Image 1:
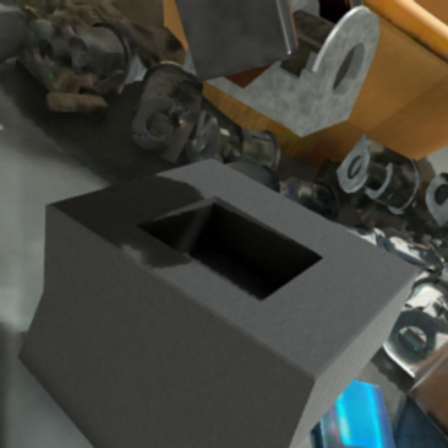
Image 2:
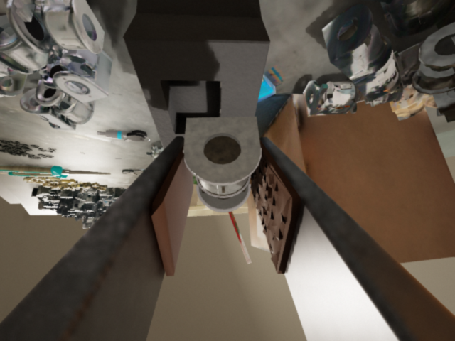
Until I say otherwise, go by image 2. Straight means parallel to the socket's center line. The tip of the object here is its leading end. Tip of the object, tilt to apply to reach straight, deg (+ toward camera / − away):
-5.1°

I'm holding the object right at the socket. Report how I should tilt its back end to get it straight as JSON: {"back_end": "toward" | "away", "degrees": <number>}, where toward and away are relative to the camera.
{"back_end": "toward", "degrees": 5.1}

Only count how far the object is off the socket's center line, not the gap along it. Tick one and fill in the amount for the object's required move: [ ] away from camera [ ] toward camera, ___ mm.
Away from camera, 10.3 mm

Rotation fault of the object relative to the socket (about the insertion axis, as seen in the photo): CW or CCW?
CCW

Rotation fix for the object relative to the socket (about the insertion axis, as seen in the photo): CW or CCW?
CW

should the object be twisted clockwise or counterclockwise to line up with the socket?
clockwise

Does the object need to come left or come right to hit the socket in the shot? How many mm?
Left, 15.4 mm

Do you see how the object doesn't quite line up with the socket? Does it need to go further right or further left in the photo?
It needs to go further left.

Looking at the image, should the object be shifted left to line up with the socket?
Yes

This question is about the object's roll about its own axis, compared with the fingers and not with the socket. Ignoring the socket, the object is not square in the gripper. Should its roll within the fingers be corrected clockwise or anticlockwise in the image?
Clockwise
